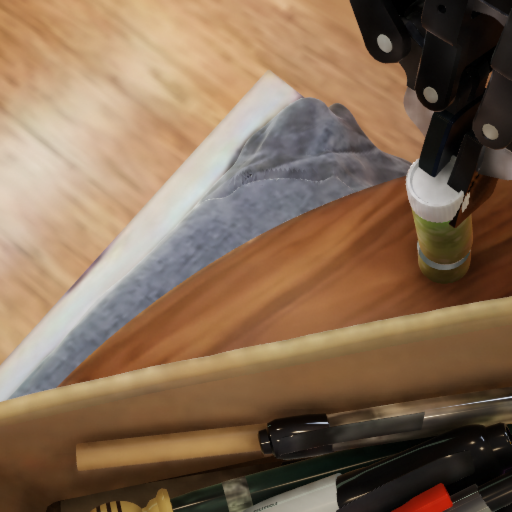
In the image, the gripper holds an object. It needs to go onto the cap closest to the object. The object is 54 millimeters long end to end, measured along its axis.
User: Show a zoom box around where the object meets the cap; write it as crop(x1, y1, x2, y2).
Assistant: crop(322, 120, 512, 310)
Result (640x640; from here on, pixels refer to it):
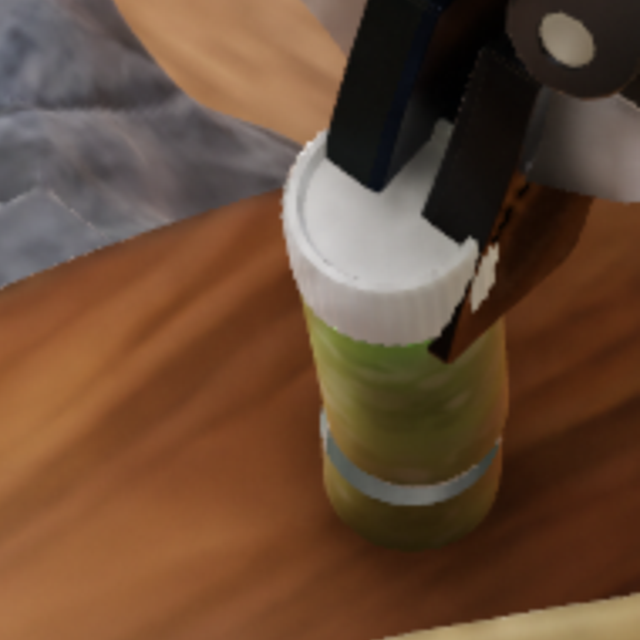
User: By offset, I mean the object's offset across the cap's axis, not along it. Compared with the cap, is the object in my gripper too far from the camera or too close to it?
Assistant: It's too far from the camera.
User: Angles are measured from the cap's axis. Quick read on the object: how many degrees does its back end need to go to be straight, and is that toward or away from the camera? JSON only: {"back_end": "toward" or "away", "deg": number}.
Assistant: {"back_end": "away", "deg": 3}
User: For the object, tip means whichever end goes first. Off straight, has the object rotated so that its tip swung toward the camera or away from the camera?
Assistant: Away from the camera
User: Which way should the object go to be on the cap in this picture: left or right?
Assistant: left
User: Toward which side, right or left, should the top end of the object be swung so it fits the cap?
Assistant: right
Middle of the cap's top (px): (411, 442)
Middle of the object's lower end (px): (418, 417)
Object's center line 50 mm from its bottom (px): (397, 217)
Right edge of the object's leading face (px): (500, 416)
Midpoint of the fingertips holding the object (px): (430, 252)
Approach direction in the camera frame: [0.16, 0.39, 0.90]
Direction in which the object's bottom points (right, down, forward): [0.20, 0.34, 0.92]
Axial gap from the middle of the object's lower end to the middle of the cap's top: 3 mm
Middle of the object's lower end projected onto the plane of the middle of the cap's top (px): (418, 430)
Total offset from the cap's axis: 2 mm
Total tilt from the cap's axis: 4°
